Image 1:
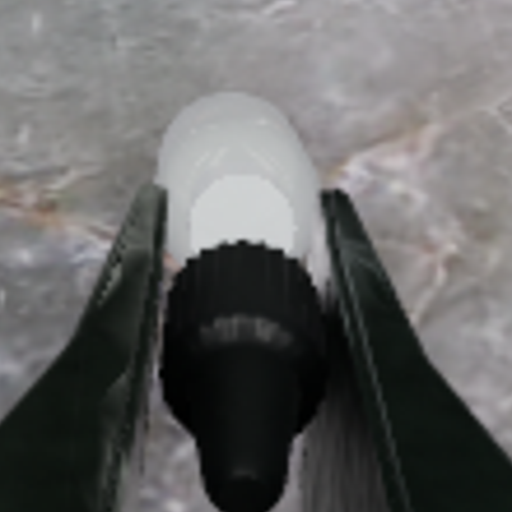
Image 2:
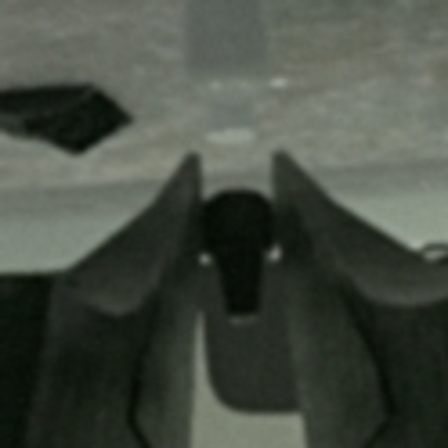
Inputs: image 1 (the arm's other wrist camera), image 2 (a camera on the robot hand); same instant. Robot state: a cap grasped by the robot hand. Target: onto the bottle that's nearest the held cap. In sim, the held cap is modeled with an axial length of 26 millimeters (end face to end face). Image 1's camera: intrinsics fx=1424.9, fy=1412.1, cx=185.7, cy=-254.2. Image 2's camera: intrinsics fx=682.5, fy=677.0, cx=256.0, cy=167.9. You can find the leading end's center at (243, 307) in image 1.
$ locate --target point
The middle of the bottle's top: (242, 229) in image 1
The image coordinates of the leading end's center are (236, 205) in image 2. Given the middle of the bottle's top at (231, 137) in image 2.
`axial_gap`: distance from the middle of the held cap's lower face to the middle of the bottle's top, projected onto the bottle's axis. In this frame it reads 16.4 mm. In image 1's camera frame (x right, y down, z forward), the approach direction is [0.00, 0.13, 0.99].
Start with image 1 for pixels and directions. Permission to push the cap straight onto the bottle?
No. Tilt the cap's tail end 2° right and 20° up in the image, pivoting on its leading end. Move the cap 0.0006 m right and 0.0041 m up in the image. Then push it straight on.
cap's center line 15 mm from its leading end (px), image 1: (243, 411)
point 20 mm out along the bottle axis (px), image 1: (250, 273)
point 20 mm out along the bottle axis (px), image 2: (236, 224)
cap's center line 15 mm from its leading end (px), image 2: (240, 269)
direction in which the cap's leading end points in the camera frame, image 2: [-0.07, -0.84, 0.54]
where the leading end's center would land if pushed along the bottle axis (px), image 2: (232, 132)
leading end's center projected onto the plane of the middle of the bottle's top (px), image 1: (237, 267)
